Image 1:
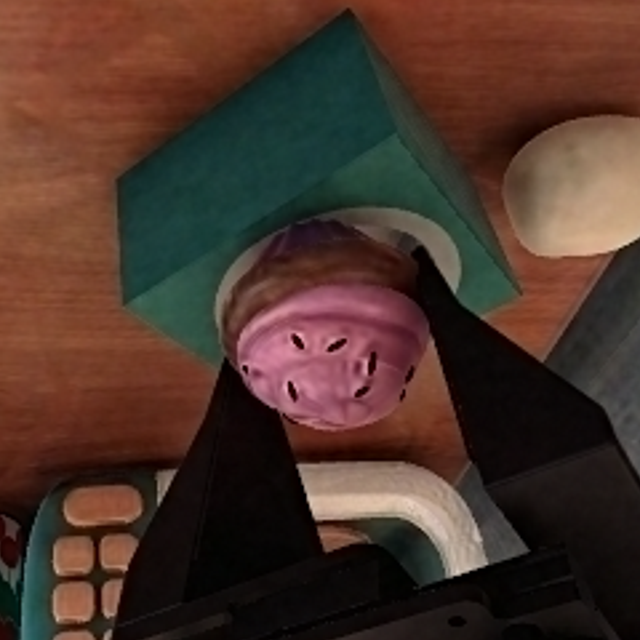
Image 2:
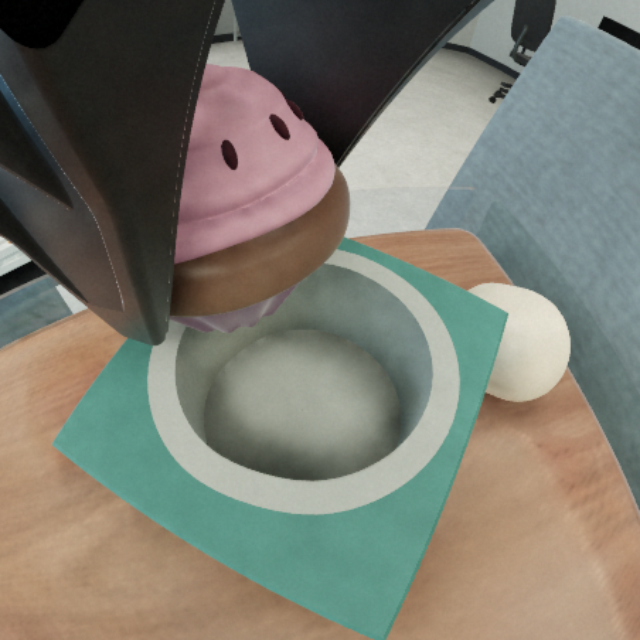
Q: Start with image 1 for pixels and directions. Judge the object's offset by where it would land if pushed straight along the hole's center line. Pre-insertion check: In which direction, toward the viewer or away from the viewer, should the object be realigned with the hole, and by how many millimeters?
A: Away from the viewer, 23 mm
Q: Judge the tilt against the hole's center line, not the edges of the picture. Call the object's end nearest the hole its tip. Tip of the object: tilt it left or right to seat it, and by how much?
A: Left by 1.8°
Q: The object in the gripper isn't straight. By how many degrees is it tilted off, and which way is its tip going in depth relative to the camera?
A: 2.2°, tip away from the camera
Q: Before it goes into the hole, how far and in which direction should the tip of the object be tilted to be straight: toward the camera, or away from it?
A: 2.2° toward the camera
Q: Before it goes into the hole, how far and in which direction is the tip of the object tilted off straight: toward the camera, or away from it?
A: 2.2° away from the camera
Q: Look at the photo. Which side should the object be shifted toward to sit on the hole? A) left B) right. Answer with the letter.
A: B
